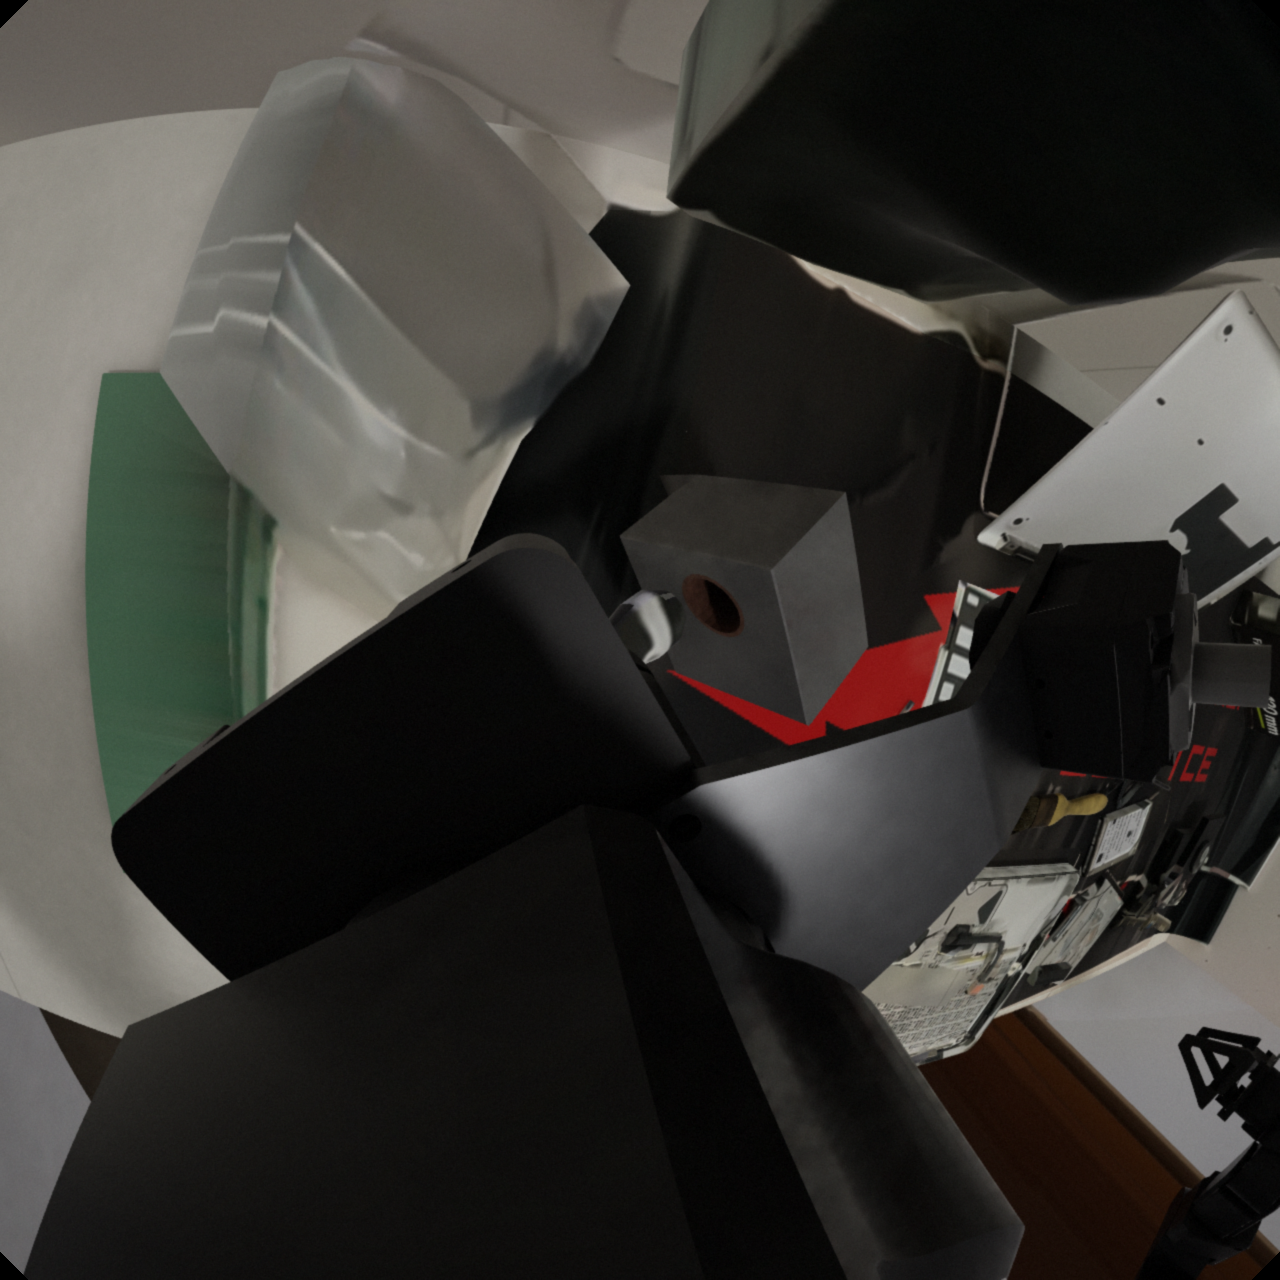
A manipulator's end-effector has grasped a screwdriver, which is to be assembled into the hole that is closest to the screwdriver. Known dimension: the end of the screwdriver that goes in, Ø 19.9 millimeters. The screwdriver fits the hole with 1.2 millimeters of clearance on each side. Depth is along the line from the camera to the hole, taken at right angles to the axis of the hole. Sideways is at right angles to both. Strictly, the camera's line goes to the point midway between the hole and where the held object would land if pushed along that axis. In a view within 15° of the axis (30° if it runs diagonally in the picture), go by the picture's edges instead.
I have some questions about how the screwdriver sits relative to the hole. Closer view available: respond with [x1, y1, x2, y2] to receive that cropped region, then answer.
[590, 530, 750, 690]
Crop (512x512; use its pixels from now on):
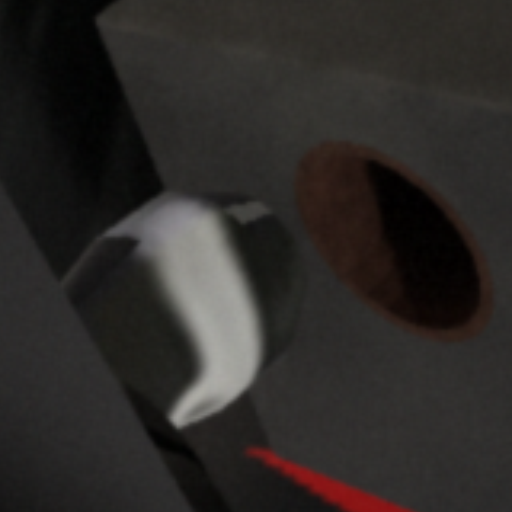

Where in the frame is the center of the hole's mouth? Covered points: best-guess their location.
(391, 244)

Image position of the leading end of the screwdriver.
(253, 251)

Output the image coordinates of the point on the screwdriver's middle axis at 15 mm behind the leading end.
(149, 332)

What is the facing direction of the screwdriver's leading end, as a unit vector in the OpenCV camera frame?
[0.68, -0.53, 0.50]

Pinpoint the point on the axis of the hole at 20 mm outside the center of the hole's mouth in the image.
(266, 367)

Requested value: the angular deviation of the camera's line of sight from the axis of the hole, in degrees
58°

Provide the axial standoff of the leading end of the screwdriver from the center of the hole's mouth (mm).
12.5 mm

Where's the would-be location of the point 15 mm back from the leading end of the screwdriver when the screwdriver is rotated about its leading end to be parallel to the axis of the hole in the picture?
(152, 346)

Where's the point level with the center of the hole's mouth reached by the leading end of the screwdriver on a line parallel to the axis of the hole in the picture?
(331, 177)

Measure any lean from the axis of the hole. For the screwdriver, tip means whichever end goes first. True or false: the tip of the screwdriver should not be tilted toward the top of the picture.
False

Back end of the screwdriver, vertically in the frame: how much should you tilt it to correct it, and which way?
4°, down

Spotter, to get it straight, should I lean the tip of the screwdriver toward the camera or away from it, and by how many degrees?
Toward the camera, 6°

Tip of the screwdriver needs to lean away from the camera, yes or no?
No

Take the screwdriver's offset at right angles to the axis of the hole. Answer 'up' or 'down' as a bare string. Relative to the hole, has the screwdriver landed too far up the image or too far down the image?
up

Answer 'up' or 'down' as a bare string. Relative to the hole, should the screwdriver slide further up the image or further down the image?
down

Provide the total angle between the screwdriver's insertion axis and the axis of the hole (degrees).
7°
